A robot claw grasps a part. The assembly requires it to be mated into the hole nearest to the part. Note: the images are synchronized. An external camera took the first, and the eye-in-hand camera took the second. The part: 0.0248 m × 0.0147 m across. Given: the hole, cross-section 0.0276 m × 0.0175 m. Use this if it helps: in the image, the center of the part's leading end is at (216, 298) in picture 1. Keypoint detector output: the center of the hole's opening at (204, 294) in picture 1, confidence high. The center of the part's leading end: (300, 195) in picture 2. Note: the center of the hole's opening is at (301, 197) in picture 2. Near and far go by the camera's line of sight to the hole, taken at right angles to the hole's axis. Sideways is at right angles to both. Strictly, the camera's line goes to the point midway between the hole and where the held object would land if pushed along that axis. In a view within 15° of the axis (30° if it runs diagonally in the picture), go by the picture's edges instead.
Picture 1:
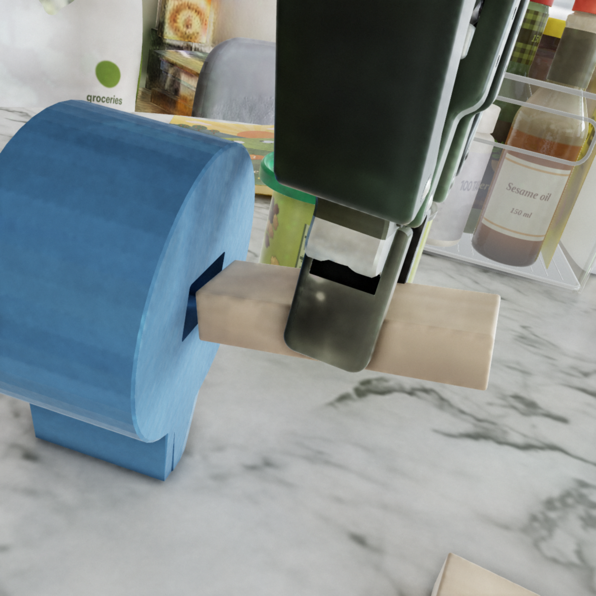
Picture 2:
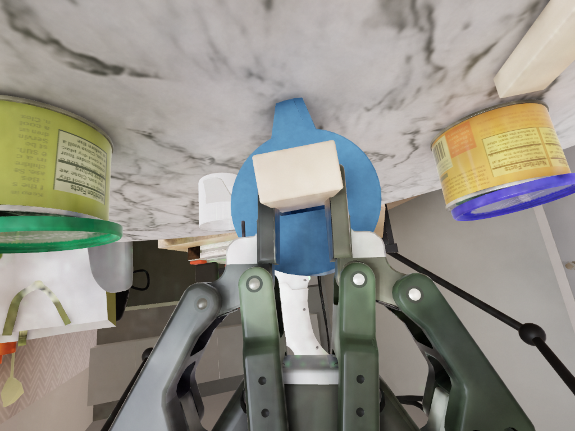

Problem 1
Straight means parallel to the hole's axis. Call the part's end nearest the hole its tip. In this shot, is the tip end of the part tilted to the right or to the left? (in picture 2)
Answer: It's tilted to the left.
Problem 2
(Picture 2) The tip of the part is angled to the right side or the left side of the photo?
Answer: It is angled to the left side.
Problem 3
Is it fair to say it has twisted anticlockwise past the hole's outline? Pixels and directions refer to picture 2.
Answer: Yes
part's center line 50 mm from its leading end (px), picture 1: (391, 325)
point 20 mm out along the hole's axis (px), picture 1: (271, 315)
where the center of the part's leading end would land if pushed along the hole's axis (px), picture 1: (204, 294)
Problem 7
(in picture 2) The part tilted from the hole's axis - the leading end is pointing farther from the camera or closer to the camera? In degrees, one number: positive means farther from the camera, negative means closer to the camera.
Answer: +14
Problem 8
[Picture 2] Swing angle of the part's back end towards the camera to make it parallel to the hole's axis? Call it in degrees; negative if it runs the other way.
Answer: -14
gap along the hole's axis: 3.7 mm
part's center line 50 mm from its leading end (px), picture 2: (298, 183)
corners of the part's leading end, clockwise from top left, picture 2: (276, 187), (320, 178), (325, 204), (281, 212)
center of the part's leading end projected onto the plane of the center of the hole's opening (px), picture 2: (301, 197)
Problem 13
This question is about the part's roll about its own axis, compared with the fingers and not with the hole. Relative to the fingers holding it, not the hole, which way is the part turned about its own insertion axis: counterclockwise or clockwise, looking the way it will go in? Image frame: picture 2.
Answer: Counterclockwise
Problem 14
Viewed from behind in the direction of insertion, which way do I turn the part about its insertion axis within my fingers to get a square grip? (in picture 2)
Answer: Clockwise
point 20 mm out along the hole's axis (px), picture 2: (295, 186)
